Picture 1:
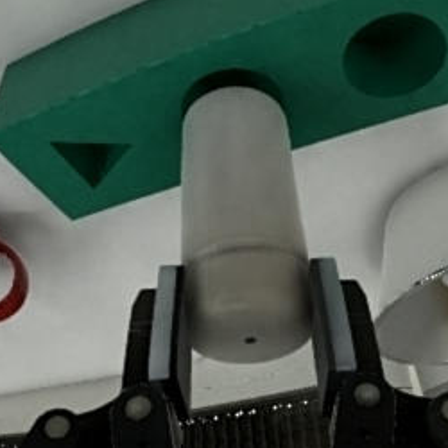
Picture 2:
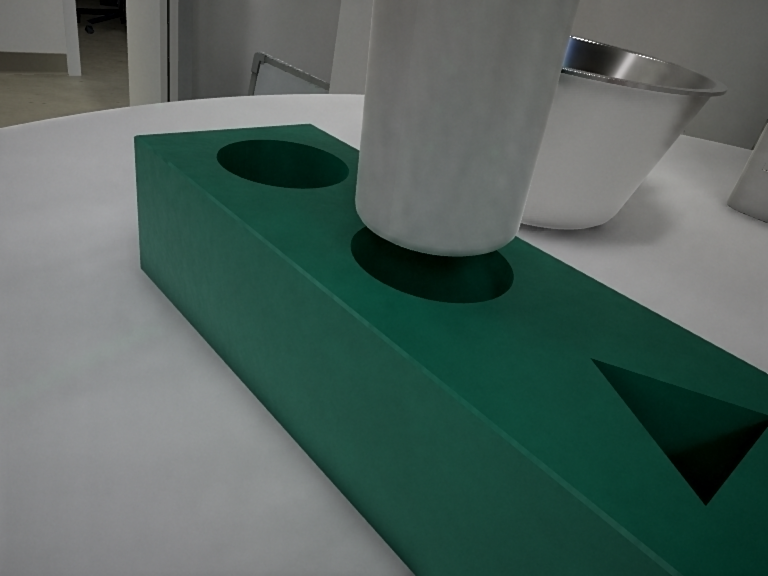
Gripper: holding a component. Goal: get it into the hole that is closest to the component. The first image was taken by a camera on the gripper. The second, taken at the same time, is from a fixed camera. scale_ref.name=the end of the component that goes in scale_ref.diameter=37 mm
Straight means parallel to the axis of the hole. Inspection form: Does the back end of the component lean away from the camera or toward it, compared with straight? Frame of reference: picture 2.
The back end leans 3° toward the camera.
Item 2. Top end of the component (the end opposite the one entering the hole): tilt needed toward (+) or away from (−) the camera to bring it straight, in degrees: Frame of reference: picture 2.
-3°
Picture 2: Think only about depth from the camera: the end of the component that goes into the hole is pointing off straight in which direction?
Away from the camera
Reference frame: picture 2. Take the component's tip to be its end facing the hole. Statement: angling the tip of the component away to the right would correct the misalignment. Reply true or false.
false
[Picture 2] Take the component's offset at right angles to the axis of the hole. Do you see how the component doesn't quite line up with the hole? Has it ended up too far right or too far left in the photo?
It's ended up too far left.
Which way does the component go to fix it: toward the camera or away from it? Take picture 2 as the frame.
Away from the camera, 1 mm.
